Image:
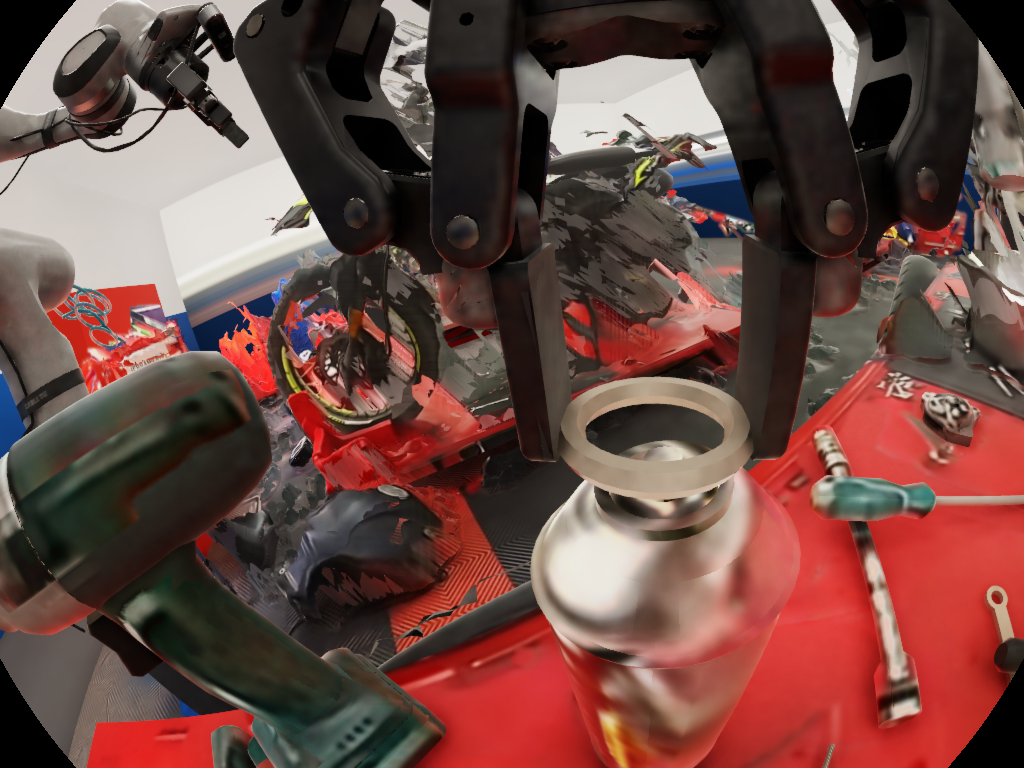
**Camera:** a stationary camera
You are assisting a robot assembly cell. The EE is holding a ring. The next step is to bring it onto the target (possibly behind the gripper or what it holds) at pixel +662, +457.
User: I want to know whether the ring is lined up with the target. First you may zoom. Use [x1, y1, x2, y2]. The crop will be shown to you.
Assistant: [480, 310, 820, 650]
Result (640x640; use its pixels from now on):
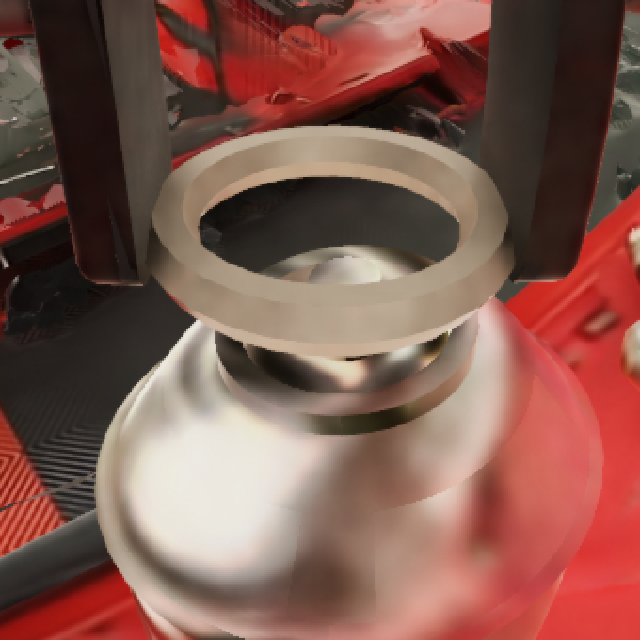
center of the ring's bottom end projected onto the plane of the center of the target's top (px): [330, 263]
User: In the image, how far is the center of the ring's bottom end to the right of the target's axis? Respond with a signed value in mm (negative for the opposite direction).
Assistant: -1.4
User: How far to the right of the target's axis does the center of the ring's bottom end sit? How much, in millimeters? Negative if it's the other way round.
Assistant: -1.4
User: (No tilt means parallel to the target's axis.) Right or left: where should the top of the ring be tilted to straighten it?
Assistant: left
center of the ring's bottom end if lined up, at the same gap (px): [343, 256]
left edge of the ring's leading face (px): [150, 241]
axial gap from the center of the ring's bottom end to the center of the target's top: 2.7 mm
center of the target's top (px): [344, 277]
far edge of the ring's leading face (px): [323, 161]
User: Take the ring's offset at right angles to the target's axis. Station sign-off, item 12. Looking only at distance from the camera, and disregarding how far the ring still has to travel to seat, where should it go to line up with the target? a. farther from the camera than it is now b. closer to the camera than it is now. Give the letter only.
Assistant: b
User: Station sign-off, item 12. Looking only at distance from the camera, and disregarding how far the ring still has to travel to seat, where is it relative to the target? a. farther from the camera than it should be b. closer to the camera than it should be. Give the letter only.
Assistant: a
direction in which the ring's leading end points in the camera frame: [0.14, 0.91, 0.39]
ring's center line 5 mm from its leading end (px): [330, 202]
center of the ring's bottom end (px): [329, 242]
